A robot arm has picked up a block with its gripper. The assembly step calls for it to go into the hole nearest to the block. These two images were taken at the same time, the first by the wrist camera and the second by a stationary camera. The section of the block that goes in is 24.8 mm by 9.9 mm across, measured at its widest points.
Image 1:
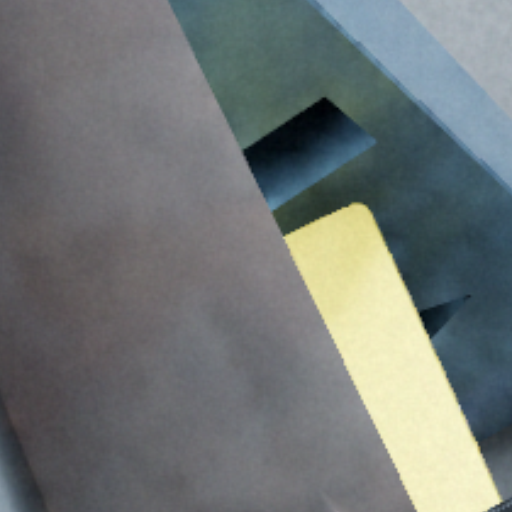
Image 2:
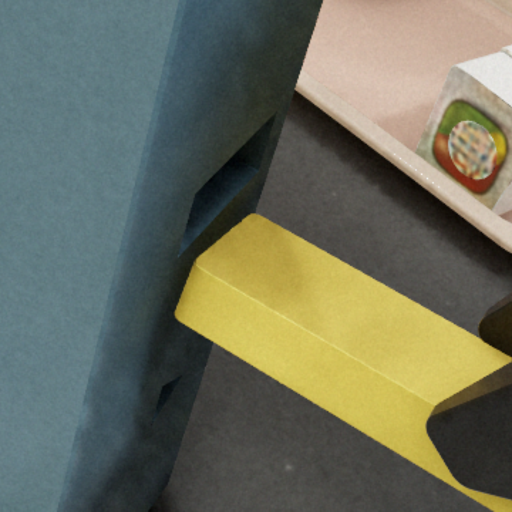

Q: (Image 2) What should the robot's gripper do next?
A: Turn the block 14° counterclockwise, as seen from its rear end. Shift the block 12.0 mm toward the top of the picture and 4.8 mm to the near side. Then push it straight in.
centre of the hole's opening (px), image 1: [246, 189]
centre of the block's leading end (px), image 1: [275, 262]
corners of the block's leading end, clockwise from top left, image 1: [163, 290], [363, 197], [382, 234], [191, 323]
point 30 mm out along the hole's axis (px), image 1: [348, 431]
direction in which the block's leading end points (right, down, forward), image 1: [-0.34, -0.76, 0.55]
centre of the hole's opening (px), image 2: [229, 181]
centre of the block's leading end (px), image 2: [212, 260]
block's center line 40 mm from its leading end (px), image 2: [442, 393]
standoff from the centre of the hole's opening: 2.4 mm
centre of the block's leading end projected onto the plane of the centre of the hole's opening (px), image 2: [199, 252]
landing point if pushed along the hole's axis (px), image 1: [268, 245]
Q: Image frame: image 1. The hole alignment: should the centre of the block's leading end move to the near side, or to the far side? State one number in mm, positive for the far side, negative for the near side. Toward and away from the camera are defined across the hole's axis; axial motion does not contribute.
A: -13.0
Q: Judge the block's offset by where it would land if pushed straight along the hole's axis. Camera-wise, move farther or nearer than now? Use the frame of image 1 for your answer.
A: Nearer
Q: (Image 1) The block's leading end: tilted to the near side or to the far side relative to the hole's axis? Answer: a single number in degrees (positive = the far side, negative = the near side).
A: -1
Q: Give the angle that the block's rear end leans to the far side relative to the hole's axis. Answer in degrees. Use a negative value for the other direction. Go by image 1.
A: 1
